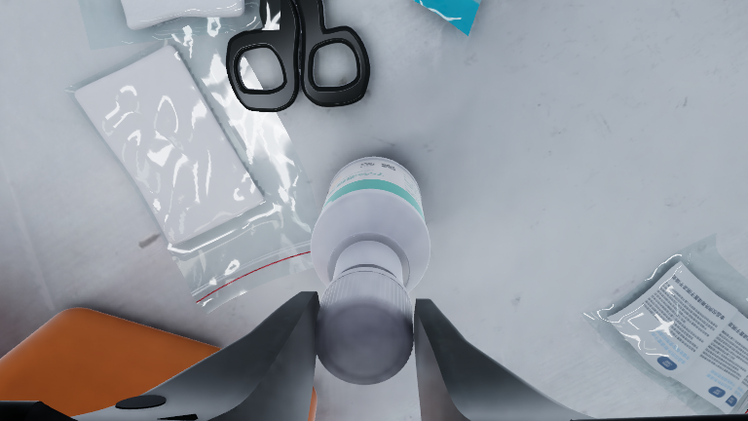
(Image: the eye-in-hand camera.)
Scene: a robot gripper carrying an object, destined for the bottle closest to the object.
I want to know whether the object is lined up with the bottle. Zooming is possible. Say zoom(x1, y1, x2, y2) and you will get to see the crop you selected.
zoom(280, 260, 440, 420)
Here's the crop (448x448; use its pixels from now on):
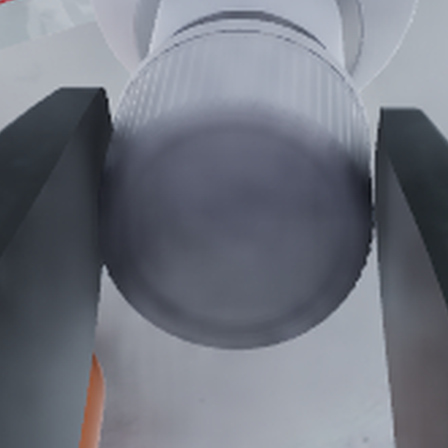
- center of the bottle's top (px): [243, 103]
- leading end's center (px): [241, 138]
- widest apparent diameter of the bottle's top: 206 px
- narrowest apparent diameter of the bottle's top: 183 px
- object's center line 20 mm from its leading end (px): [233, 230]
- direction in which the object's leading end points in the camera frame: [0.03, -0.26, 0.97]
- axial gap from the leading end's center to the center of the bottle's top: 3.0 mm
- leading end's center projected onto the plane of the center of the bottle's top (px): [242, 125]
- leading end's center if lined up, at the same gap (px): [242, 117]
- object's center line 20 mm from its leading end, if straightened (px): [233, 243]

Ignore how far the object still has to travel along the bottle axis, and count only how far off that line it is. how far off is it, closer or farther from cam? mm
farther, 2.6 mm

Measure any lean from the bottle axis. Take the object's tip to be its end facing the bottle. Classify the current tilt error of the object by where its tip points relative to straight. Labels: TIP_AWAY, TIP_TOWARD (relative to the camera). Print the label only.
TIP_AWAY

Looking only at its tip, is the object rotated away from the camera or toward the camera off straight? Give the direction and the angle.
Away from the camera, 4°

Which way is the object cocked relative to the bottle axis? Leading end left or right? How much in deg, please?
0°
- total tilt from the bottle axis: 4°
